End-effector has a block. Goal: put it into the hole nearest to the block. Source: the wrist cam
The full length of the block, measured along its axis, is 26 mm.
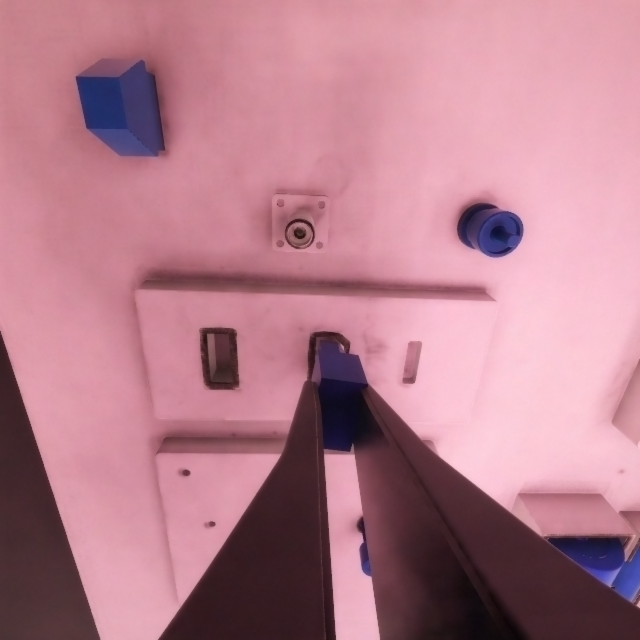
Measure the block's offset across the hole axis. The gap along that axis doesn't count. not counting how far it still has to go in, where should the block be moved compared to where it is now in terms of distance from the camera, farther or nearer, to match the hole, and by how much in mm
farther, 3.3 mm
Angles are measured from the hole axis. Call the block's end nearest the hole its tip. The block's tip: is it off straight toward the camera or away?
Away, by 2°.
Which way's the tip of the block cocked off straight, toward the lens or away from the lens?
Away
